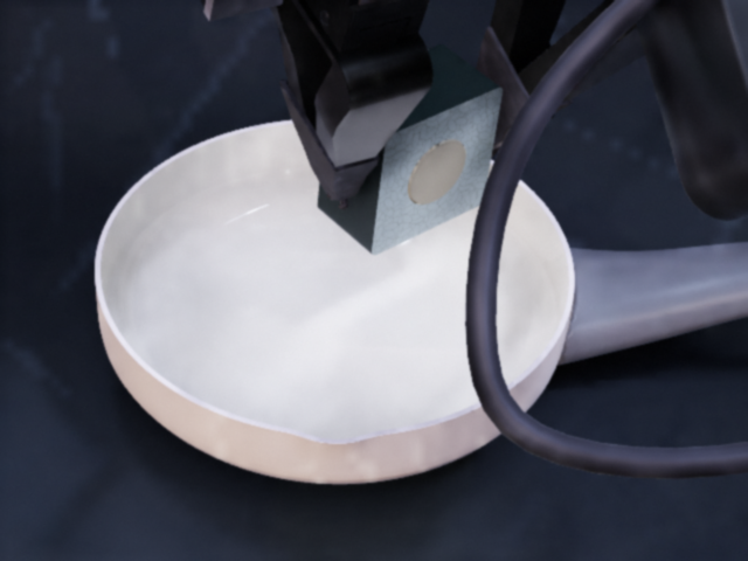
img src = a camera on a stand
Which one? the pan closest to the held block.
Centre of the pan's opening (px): (331, 263)
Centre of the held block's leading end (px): (400, 207)
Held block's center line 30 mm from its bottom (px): (413, 110)
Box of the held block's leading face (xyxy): [316, 160, 483, 257]
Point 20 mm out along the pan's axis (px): (334, 198)
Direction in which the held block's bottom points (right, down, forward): [-0.10, 0.74, 0.66]
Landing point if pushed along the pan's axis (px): (399, 220)

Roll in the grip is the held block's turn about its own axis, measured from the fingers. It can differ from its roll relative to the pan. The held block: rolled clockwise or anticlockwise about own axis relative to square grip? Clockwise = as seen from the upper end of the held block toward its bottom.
Anticlockwise

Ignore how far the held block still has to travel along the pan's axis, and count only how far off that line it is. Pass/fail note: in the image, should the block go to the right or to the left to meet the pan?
To the left

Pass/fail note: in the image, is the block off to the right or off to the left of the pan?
Off to the right

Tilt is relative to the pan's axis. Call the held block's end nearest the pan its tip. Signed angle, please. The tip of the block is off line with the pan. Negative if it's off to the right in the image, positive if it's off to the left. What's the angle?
3°

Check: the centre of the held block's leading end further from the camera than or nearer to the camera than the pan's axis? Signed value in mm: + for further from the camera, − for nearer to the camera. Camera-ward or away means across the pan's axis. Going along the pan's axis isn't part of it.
17.8

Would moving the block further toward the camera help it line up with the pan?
Yes

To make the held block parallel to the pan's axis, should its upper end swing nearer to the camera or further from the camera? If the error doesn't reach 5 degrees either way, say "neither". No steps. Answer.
neither

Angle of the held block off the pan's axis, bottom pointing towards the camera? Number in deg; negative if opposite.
-1
